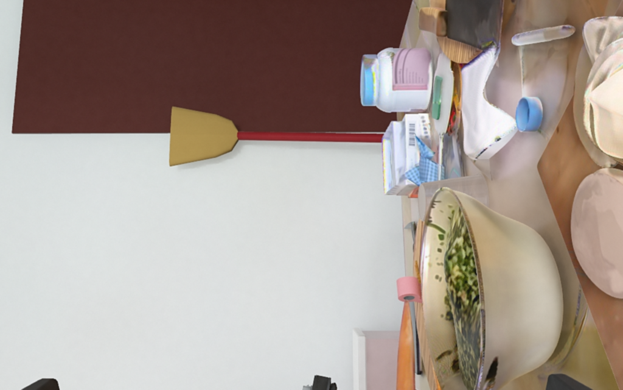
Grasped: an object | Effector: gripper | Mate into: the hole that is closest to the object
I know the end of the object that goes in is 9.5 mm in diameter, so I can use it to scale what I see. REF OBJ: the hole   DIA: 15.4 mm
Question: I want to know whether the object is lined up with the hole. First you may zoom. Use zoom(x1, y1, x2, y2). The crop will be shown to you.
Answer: zoom(350, 260, 450, 360)
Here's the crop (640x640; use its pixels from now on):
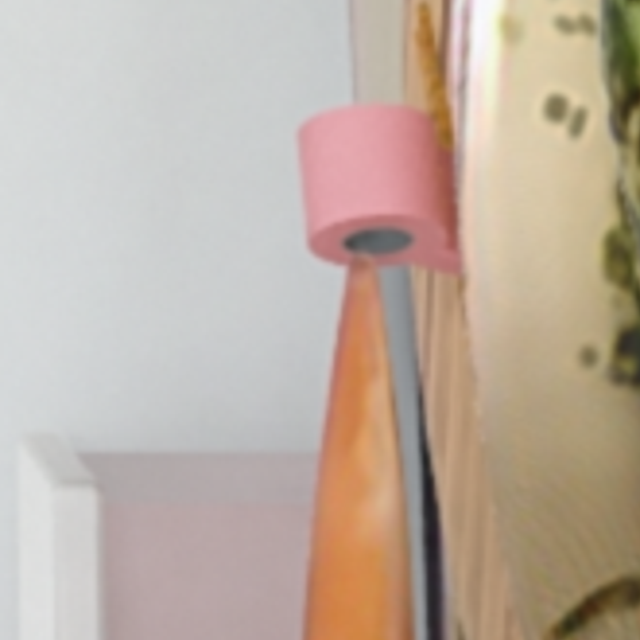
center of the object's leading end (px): x=362, y=254
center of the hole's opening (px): x=377, y=241
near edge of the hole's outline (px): x=376, y=229
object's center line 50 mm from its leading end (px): x=359, y=460
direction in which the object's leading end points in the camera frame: [0.11, -0.84, 0.53]
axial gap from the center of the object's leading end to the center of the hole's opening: 3 mm
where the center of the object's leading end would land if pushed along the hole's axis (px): x=361, y=242
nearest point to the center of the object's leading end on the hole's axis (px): x=379, y=253
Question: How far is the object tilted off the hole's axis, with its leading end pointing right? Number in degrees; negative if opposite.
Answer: 7
